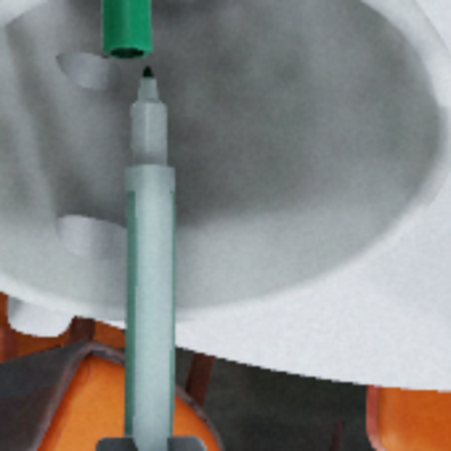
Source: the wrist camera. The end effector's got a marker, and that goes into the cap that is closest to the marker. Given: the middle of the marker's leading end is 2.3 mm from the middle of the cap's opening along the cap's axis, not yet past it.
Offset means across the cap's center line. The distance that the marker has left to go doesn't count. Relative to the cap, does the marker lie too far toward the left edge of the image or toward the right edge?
It lies too far toward the right edge.
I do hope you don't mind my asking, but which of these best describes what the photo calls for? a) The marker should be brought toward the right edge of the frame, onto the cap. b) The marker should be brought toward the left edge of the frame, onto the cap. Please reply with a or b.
b
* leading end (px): [147, 65]
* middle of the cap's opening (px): [127, 53]
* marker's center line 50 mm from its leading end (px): [150, 311]
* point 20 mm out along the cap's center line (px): [129, 149]
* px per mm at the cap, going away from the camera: 1.3
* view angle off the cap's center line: 74°
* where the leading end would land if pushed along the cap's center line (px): [147, 54]
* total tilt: 0°
